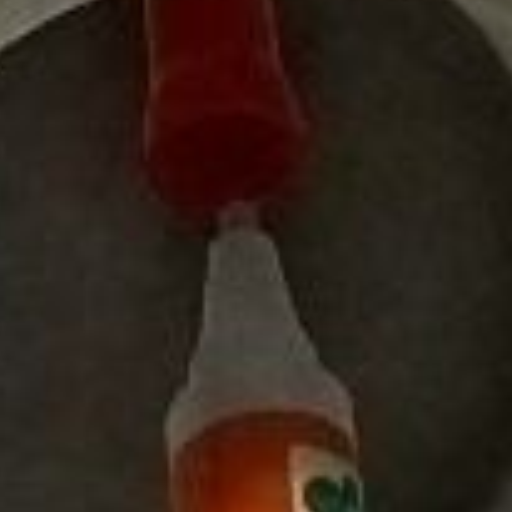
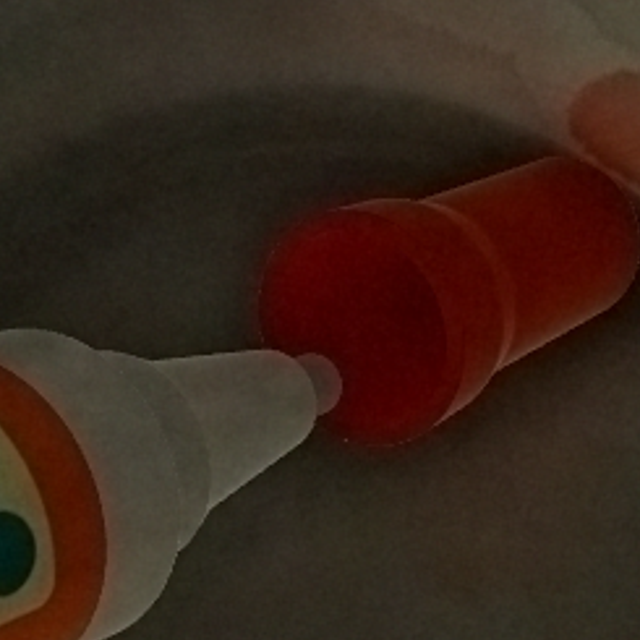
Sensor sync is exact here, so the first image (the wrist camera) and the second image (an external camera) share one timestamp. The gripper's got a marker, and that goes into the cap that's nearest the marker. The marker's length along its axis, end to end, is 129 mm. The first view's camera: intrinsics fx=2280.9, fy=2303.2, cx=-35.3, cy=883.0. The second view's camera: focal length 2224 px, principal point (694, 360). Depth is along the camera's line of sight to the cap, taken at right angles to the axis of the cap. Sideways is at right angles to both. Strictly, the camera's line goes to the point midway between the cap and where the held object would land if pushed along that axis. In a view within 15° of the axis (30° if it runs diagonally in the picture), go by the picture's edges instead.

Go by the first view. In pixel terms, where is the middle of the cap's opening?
(224, 161)

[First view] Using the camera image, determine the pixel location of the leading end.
(237, 210)

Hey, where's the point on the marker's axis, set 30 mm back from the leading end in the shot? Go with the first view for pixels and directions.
(262, 465)

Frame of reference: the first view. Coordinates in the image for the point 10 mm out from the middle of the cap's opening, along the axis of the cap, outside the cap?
(233, 245)

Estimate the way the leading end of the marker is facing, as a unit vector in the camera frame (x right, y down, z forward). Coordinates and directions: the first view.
[-0.02, -0.89, 0.46]

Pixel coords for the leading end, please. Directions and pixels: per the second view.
(323, 380)

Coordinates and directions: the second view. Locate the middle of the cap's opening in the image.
(359, 329)

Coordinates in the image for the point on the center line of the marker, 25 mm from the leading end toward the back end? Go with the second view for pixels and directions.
(46, 487)

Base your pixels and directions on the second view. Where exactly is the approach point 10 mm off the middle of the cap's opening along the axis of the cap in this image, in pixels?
(264, 373)

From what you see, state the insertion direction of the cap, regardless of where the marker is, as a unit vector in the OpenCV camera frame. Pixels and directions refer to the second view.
[0.43, -0.27, 0.86]

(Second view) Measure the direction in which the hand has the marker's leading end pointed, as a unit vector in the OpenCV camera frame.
[0.42, -0.21, 0.88]

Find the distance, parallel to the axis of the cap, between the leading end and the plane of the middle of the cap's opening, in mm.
4.4 mm

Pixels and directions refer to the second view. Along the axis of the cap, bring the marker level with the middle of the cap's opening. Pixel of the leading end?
(363, 360)

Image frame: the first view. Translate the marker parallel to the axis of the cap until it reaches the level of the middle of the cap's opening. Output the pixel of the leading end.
(233, 173)

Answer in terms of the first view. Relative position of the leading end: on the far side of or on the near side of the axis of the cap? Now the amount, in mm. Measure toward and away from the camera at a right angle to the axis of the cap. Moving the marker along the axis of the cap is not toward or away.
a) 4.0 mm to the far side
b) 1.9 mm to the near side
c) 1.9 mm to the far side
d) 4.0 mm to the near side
c

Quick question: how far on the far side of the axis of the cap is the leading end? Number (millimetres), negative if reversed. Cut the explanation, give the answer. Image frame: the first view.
1.9

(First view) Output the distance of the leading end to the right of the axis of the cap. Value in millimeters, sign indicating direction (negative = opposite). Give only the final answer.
0.7

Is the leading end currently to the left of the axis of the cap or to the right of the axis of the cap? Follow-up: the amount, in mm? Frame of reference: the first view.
Right, 0.7 mm

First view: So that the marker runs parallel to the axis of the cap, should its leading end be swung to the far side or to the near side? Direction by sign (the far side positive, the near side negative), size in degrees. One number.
-4

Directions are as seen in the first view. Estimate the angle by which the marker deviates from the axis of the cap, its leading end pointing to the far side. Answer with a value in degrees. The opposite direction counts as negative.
4

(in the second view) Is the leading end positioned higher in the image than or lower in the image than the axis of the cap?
Lower

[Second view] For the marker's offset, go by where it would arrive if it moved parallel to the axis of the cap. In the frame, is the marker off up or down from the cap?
down
